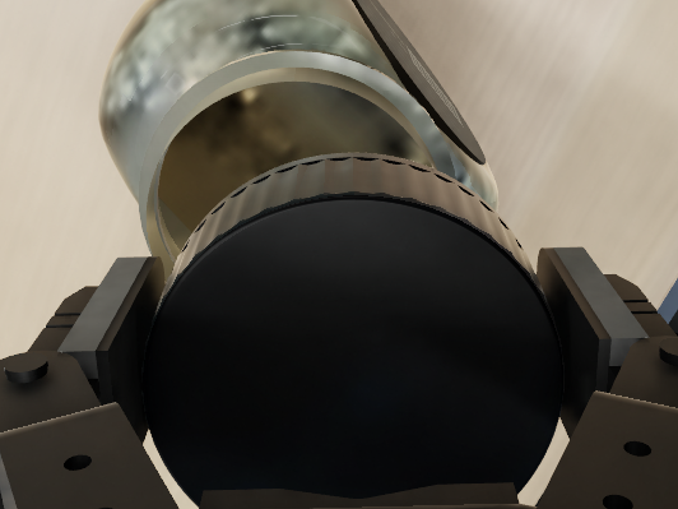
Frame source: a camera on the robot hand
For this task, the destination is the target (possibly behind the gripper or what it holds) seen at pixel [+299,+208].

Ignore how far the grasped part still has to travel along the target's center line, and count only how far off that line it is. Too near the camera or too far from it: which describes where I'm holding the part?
Too far from it.
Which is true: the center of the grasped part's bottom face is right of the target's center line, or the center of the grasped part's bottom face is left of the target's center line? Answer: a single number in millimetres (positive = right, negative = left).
10.0
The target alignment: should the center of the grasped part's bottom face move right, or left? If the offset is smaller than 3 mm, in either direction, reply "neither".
left
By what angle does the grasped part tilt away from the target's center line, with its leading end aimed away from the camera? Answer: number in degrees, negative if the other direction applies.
4
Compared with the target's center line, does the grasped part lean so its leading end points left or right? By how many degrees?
0°
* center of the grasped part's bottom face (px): (352, 334)
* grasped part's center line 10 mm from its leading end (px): (353, 362)
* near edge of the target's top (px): (299, 49)
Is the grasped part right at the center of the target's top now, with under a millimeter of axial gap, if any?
no
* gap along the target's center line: 29.8 mm
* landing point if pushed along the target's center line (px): (349, 257)
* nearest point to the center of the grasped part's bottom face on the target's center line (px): (293, 278)
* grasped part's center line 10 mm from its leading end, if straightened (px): (354, 366)
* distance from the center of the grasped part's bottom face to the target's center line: 14.4 mm
